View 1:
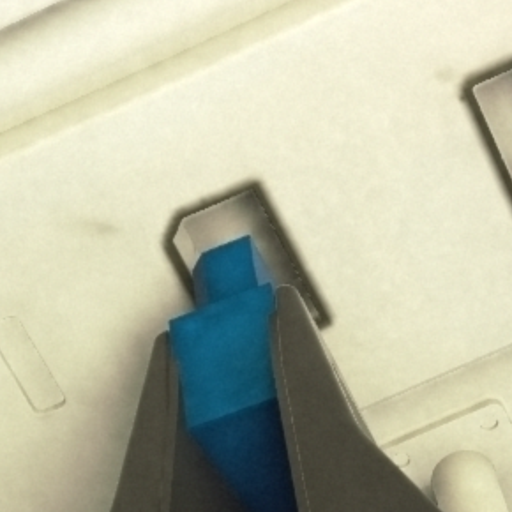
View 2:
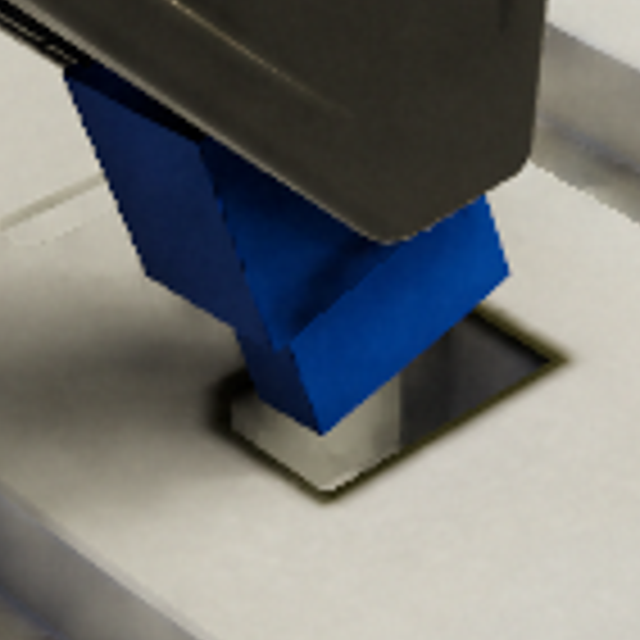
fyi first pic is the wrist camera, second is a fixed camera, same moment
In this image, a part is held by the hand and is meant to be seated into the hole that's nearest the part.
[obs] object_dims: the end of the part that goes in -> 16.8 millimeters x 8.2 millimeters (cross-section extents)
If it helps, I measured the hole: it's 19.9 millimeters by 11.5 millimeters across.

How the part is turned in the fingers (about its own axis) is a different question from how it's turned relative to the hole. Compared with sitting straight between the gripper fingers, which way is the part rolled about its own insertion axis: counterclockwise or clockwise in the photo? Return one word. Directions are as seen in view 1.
clockwise

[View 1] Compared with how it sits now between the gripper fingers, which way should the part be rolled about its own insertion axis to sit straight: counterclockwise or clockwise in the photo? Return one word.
counterclockwise

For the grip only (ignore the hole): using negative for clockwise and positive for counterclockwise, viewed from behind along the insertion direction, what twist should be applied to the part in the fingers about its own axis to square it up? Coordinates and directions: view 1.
1.6°

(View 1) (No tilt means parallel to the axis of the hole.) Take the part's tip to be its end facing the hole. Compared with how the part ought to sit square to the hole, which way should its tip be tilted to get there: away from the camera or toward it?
Away from the camera

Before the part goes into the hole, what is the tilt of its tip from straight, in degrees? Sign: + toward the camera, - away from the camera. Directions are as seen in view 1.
+16.3°

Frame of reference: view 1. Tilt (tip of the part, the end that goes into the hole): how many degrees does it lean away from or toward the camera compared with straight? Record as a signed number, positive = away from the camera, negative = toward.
-16.3°
